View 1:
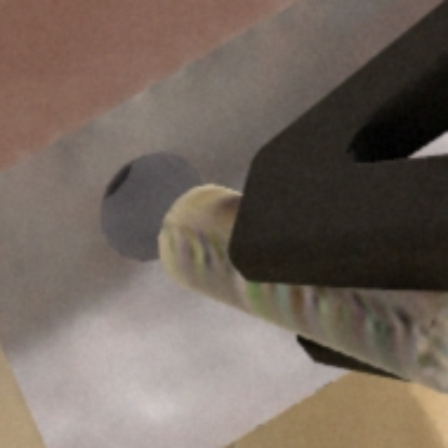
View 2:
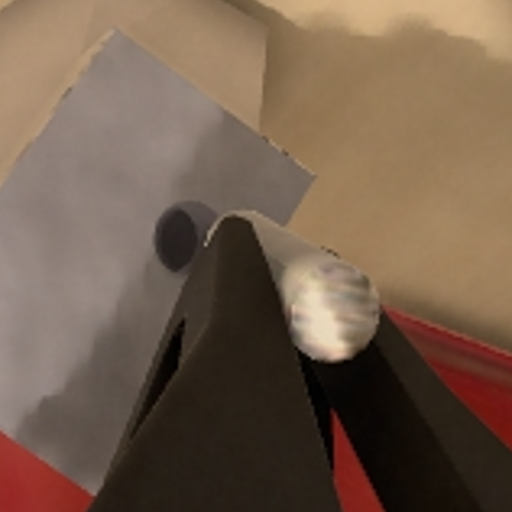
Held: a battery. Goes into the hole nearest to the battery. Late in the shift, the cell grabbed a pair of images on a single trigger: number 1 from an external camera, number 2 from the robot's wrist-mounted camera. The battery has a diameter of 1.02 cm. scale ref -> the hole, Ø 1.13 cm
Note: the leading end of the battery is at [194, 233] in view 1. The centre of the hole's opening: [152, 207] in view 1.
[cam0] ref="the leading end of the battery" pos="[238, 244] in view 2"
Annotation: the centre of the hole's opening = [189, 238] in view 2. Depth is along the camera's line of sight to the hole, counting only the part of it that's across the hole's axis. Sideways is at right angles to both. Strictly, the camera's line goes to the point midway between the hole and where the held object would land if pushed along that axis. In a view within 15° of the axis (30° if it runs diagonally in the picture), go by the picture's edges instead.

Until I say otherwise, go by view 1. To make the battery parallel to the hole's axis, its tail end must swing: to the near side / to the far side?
near side
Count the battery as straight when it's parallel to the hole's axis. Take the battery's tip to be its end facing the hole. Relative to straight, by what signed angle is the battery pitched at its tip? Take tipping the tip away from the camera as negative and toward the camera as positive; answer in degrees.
+3°
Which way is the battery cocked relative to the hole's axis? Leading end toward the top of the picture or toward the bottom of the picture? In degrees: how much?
down, 9°
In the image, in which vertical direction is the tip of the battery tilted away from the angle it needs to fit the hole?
Down
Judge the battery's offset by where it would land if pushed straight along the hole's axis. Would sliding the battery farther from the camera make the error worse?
No
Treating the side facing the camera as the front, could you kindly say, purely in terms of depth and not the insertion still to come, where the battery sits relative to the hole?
In front of it
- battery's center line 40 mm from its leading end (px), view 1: [441, 331]
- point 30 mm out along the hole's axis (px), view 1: [287, 310]
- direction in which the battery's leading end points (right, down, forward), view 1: [-0.56, -0.22, 0.80]
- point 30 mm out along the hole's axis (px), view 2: [250, 237]
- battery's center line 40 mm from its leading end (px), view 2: [323, 304]
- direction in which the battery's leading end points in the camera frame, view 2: [-0.21, 0.07, 0.98]
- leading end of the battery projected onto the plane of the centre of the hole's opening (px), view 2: [210, 244]
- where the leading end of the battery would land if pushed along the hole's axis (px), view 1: [132, 185]
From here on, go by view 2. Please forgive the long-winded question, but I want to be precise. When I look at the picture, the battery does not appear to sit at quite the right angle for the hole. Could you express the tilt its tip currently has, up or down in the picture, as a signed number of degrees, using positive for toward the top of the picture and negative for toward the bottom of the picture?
+9°
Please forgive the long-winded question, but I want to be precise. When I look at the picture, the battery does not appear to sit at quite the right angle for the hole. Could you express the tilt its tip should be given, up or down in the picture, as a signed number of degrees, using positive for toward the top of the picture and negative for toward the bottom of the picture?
-9°
